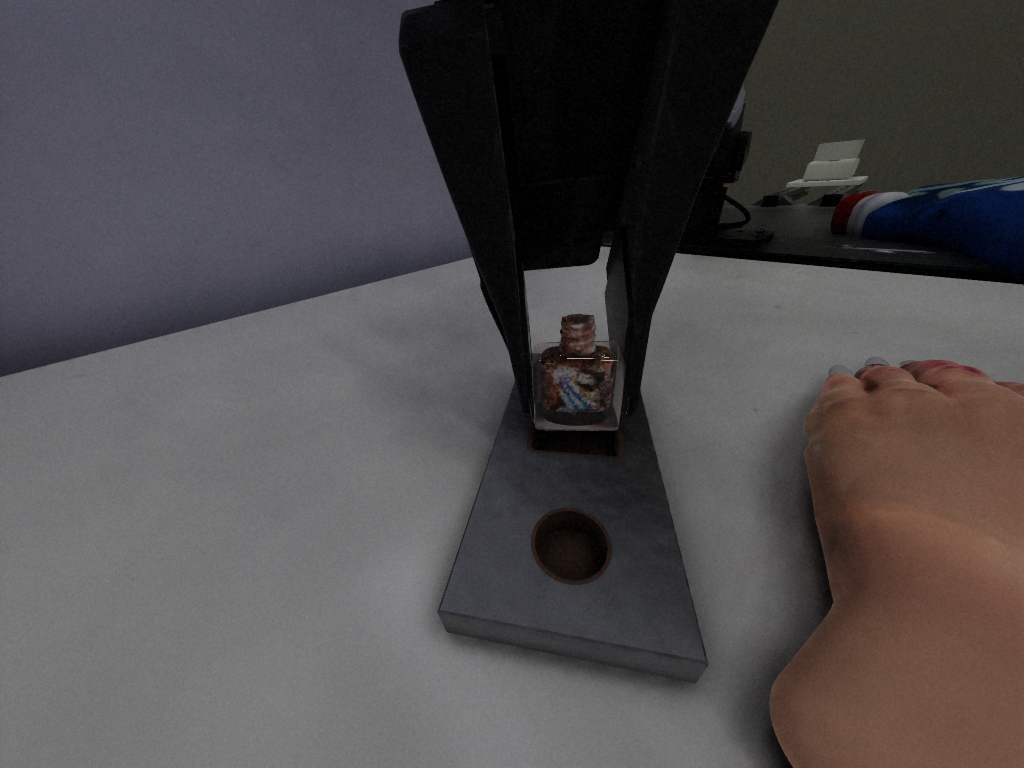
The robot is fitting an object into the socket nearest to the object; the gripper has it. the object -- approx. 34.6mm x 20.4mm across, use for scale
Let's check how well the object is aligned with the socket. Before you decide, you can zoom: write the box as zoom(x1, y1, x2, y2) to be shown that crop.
zoom(480, 240, 700, 460)
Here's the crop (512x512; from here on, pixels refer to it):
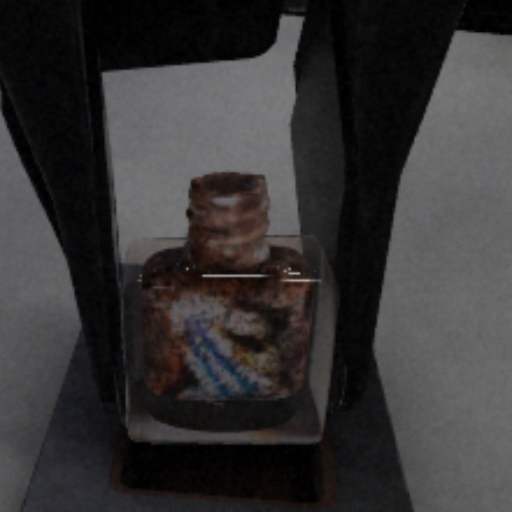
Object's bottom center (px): (220, 413)
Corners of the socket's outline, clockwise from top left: (132, 410), (316, 420), (327, 504), (117, 488)
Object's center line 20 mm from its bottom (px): (223, 322)
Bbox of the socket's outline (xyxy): [117, 410, 327, 504]
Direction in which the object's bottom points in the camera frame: [0.08, 0.85, 0.52]
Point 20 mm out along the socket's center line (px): (224, 368)
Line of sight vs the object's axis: 53°
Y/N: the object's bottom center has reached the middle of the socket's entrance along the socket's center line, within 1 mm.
No
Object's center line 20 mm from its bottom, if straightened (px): (224, 324)
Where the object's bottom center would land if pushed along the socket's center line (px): (219, 447)
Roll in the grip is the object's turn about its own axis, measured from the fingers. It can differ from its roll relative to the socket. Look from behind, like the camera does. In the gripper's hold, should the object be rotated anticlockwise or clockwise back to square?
It should be rotated anticlockwise by 2 degrees.
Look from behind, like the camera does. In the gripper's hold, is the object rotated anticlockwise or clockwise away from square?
It's rotated clockwise by 2 degrees.
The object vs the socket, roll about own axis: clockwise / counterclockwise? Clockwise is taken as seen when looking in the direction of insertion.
Counterclockwise
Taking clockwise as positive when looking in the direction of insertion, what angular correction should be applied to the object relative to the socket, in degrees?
5°
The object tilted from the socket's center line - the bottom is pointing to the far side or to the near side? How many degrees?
2° to the near side
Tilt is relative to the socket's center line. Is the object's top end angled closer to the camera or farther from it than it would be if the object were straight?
It's angled farther from the camera.
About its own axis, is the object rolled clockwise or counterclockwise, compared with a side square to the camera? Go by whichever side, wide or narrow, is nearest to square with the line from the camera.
Counterclockwise
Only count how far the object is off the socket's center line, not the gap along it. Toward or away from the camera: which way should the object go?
Toward the camera
